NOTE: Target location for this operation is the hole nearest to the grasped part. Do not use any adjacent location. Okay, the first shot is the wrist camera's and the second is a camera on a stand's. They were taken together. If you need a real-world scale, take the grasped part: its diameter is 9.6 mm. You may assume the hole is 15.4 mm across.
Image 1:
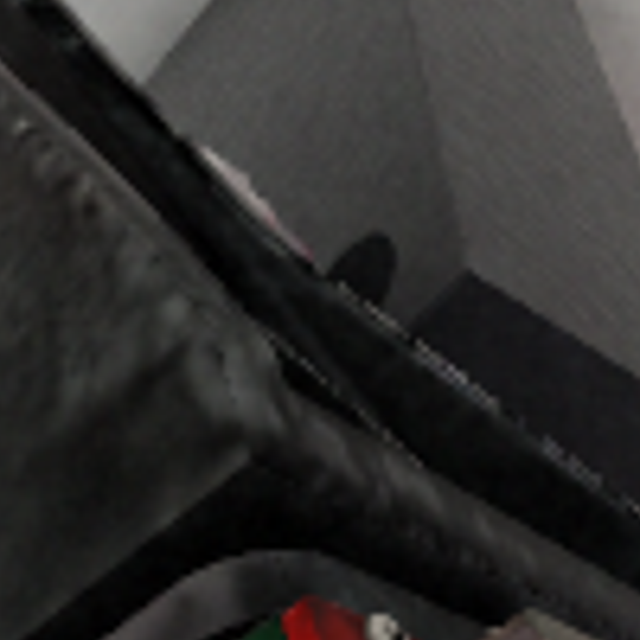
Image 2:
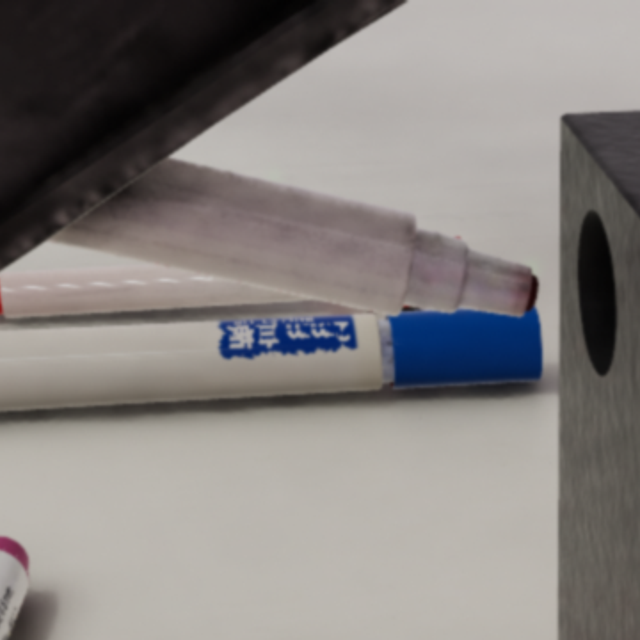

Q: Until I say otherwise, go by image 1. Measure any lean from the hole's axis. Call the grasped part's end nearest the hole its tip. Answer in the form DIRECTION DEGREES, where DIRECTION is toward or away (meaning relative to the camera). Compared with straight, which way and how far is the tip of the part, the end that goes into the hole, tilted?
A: away 15.5

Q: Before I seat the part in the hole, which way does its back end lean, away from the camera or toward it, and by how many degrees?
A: Toward the camera, by 15.5 degrees.

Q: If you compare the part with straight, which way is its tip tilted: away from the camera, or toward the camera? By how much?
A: Away from the camera, 15.5 degrees
